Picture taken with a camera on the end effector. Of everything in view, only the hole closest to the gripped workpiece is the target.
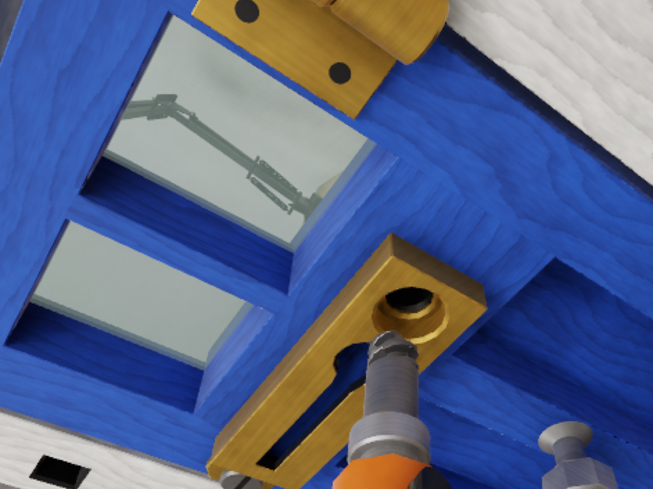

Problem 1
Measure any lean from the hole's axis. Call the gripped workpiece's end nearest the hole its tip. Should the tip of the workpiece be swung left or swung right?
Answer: It should be swung left.

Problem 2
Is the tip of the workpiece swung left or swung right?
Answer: It's swung right.

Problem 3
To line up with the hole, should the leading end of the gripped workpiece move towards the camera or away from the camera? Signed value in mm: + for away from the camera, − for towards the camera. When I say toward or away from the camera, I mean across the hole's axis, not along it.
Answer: 0.7

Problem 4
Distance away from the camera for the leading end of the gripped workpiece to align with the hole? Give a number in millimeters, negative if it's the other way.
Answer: 0.7

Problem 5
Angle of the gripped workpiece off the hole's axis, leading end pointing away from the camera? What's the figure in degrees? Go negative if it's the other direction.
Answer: -1

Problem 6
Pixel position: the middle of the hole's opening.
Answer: (410, 315)

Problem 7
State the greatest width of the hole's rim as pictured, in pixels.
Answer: 70 px

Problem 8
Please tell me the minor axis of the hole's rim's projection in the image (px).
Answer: 52 px

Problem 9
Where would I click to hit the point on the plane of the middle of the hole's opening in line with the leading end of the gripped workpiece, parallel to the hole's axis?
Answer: (393, 314)

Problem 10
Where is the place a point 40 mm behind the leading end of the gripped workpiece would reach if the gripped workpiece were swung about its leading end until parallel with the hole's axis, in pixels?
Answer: (399, 468)
